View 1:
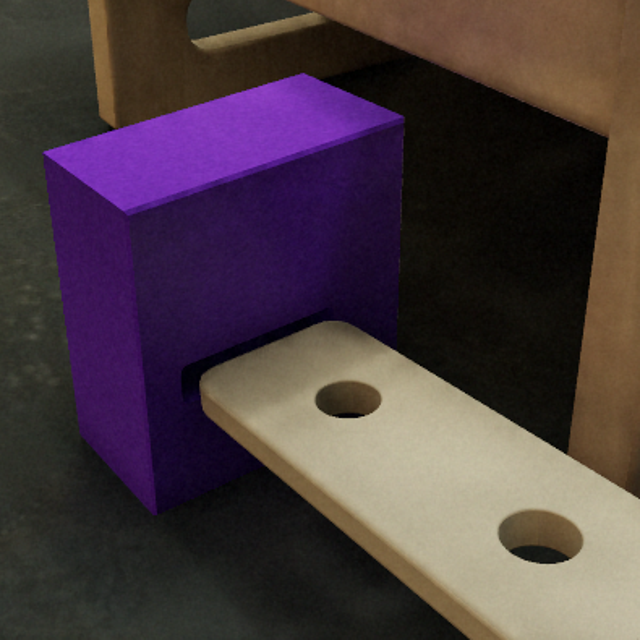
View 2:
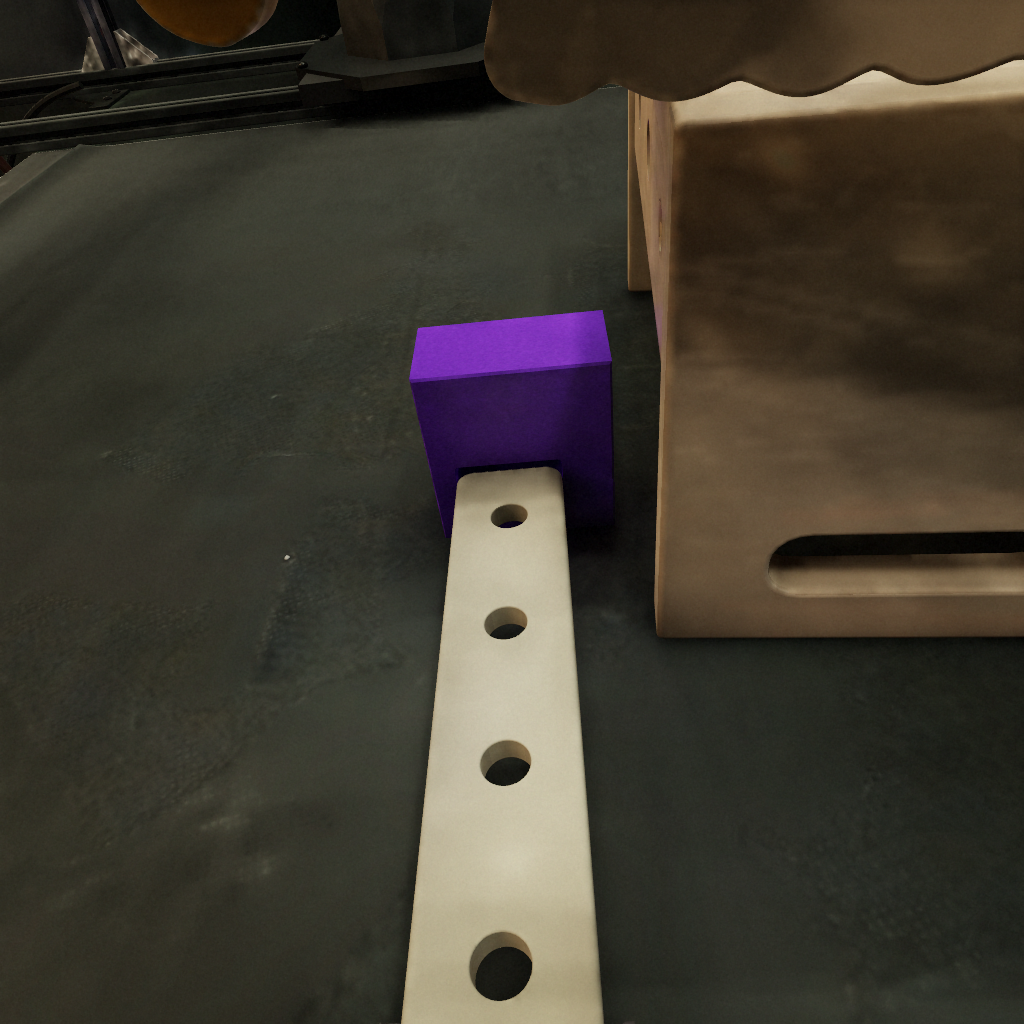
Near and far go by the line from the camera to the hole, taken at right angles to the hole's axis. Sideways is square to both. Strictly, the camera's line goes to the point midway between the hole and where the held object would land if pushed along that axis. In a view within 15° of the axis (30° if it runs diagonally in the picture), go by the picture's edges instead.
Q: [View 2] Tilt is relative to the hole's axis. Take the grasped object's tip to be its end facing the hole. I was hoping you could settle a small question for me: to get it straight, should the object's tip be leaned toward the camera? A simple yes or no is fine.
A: Yes

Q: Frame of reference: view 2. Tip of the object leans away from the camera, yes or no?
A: Yes

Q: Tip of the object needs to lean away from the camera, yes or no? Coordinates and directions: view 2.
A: No
